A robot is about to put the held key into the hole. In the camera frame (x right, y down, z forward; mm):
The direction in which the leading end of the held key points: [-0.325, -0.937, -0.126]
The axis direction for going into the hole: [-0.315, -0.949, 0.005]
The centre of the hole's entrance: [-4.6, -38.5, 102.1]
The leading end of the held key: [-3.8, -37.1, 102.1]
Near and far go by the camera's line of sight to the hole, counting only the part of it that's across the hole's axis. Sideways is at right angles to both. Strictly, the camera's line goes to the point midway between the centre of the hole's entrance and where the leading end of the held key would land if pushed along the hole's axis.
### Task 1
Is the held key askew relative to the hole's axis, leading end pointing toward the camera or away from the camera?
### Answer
toward
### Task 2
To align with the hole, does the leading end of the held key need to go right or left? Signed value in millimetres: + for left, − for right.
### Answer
0.4
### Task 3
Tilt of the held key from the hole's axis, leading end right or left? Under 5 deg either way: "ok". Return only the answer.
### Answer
ok
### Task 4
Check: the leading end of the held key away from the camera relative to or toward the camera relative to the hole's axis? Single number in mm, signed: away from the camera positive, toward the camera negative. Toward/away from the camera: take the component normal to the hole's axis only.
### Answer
0.0
